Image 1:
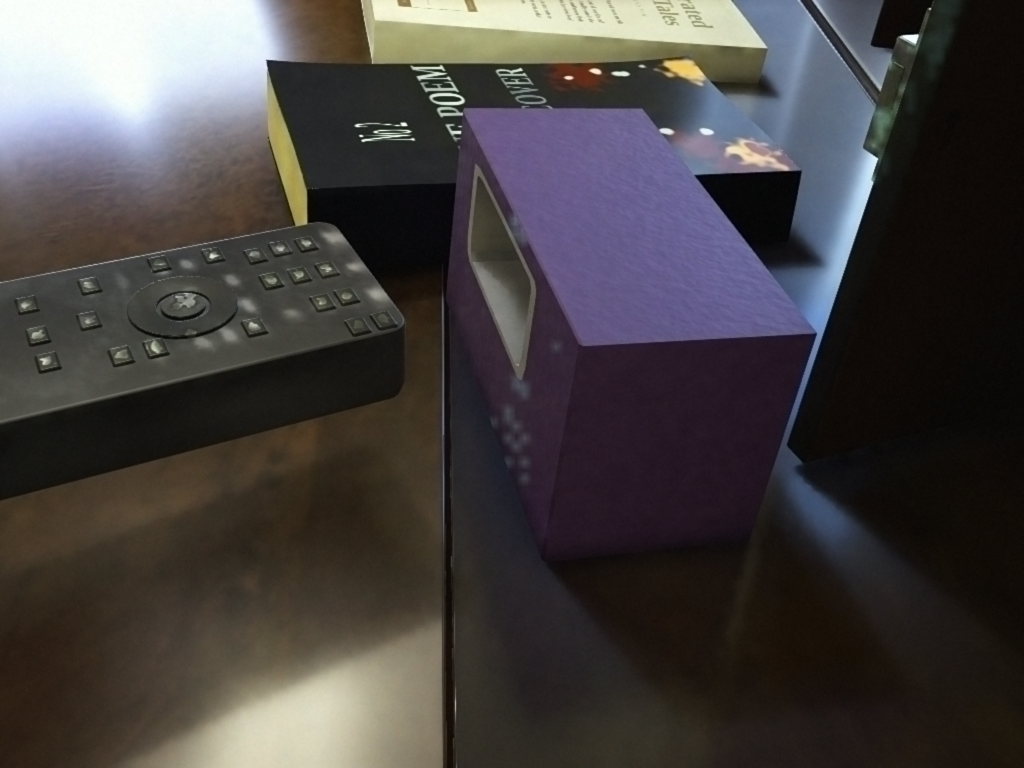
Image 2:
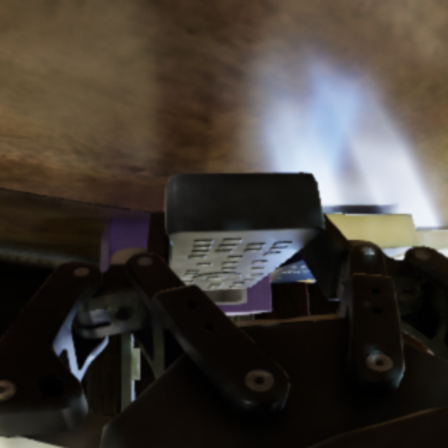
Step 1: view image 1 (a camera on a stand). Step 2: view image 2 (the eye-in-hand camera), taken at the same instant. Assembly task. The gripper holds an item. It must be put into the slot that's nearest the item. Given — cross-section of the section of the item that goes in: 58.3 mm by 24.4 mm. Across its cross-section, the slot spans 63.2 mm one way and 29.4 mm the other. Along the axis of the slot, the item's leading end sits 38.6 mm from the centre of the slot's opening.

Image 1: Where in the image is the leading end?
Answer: (370,303)

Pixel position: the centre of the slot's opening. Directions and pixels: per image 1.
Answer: (497,267)

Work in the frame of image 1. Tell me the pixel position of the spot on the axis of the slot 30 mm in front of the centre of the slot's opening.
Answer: (394,271)

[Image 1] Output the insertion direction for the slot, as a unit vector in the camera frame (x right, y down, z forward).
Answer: [0.96, -0.06, 0.26]

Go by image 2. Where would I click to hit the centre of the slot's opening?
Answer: (203,283)

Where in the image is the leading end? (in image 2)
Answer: (205,273)

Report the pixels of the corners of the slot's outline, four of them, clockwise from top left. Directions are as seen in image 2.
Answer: (162,263), (240,265), (242,301), (162,302)

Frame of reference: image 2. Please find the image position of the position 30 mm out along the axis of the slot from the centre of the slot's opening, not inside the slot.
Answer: (218,278)

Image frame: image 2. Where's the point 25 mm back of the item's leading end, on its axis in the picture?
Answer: (209,266)

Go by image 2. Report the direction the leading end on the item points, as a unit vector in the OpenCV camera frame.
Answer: [-0.06, 0.49, 0.87]

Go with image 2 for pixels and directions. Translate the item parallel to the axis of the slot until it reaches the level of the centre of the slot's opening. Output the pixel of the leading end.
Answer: (187,280)

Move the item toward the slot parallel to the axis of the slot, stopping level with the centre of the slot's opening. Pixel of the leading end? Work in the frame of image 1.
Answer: (507,297)

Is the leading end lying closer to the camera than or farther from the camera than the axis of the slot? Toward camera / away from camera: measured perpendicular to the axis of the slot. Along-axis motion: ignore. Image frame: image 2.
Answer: Closer

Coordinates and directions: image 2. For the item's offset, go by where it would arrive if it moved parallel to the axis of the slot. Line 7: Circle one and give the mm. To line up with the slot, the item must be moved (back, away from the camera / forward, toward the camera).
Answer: Back, away from the camera, 11 mm

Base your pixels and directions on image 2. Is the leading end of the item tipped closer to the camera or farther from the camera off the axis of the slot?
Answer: Farther

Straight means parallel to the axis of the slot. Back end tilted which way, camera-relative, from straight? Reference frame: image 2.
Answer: Toward the camera.

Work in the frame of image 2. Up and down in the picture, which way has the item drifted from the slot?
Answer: Up

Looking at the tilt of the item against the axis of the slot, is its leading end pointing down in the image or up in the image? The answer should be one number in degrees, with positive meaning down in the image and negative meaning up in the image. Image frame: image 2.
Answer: 7

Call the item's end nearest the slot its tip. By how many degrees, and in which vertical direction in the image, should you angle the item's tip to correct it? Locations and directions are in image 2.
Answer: 7° up

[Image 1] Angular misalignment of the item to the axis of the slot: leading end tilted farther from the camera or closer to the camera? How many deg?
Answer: 10 degrees farther

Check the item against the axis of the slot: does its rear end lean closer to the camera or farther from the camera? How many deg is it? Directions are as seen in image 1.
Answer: 10 degrees closer
